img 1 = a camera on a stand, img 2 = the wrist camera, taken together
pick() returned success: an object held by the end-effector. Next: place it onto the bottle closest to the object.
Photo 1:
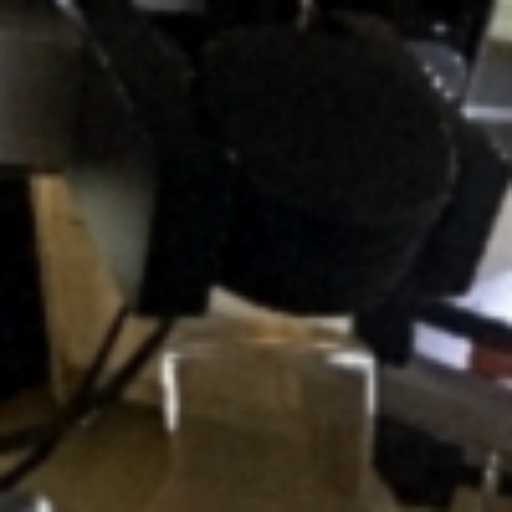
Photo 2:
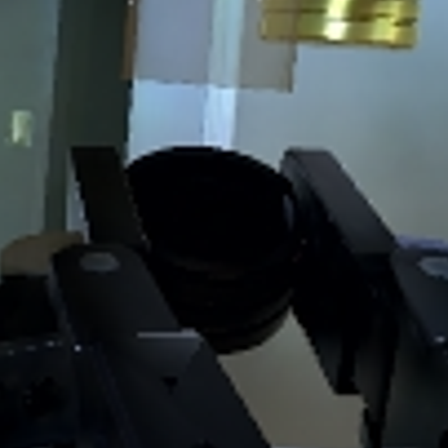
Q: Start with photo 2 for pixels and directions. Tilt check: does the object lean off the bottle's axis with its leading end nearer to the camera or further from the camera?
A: Nearer

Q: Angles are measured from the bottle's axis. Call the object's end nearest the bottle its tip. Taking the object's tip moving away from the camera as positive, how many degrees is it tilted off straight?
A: -32°

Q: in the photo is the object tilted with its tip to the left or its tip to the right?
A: right

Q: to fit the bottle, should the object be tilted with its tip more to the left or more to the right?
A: left
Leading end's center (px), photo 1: x=288, y=222
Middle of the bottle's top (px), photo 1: x=273, y=357
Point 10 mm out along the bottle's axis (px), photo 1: x=272, y=284
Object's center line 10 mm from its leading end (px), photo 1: x=312, y=166
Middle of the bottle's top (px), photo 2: x=205, y=85
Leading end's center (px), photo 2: x=208, y=203
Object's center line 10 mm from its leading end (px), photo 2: x=200, y=252
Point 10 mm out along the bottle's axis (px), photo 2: x=199, y=151
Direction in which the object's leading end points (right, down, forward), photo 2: [0.00, -0.81, -0.59]
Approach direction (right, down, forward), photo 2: [0.07, -1.00, -0.06]
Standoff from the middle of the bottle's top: 18 mm
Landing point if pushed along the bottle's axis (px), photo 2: x=219, y=86
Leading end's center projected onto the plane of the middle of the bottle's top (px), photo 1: x=288, y=354

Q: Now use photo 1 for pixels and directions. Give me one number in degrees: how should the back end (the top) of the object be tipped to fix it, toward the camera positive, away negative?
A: -29°
